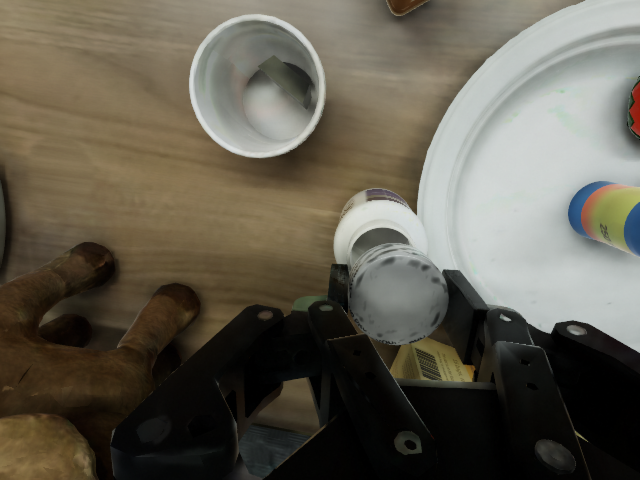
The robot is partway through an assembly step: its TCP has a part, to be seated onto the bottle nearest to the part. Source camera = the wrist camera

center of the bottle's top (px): (382, 259)
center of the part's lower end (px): (392, 285)
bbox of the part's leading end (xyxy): [347, 242, 438, 326]
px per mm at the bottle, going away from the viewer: 2.2
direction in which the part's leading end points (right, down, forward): [0.05, -0.23, 0.97]
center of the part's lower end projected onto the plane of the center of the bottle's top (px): (391, 281)
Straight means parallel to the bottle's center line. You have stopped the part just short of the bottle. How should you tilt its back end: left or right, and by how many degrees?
Left, 3°
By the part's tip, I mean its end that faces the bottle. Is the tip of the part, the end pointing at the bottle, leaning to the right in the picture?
No
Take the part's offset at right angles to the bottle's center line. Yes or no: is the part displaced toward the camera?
No
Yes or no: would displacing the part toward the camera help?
Yes
